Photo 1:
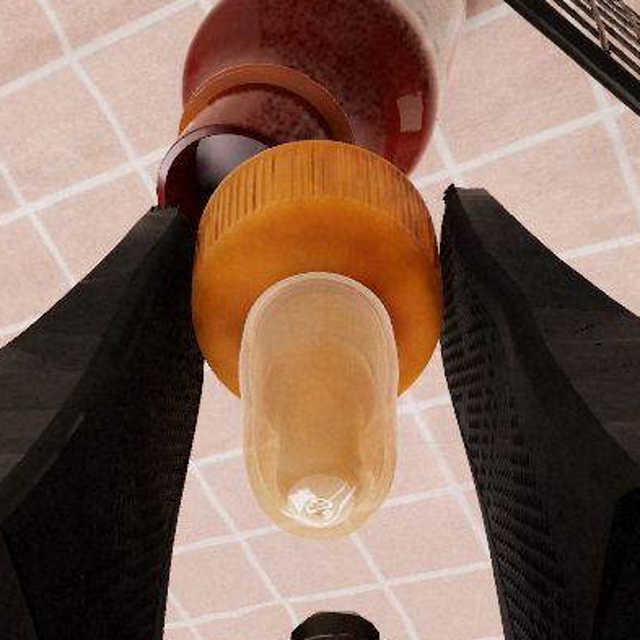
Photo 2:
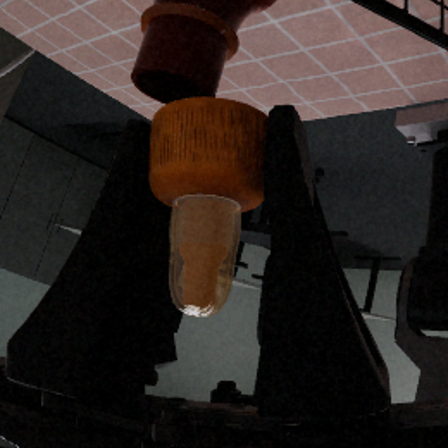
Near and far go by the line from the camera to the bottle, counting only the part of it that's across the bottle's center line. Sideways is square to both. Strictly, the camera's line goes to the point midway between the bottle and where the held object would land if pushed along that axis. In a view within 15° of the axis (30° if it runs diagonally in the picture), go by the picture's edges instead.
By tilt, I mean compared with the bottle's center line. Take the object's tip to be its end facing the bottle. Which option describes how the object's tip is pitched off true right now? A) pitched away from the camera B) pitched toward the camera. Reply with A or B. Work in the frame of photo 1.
A
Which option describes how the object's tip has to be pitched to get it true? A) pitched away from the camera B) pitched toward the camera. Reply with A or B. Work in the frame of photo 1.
B
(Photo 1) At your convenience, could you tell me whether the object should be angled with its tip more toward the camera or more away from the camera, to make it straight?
Toward
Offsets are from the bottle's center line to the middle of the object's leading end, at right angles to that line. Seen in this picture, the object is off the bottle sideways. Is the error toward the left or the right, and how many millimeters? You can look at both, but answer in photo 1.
Toward the right, 13 mm
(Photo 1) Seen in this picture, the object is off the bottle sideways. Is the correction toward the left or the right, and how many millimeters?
Toward the left, 13 mm
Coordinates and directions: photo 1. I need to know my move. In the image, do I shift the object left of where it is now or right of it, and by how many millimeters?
Left of it, 13 mm
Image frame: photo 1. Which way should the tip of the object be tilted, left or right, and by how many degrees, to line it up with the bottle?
Right, 9 degrees
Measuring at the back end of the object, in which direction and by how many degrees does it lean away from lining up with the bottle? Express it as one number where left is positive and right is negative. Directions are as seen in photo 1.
-9°
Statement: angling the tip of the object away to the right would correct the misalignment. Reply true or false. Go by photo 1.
true
